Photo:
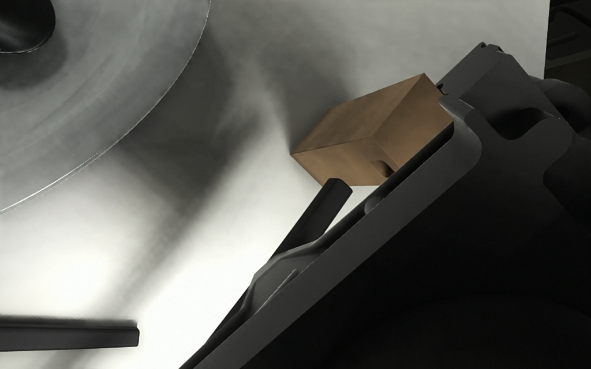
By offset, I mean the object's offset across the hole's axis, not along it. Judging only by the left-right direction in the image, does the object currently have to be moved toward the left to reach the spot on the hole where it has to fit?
No

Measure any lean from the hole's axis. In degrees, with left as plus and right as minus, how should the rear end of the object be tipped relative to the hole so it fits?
+3.3°

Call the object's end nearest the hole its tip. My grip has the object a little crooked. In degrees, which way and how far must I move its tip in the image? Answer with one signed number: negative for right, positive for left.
-3.3°
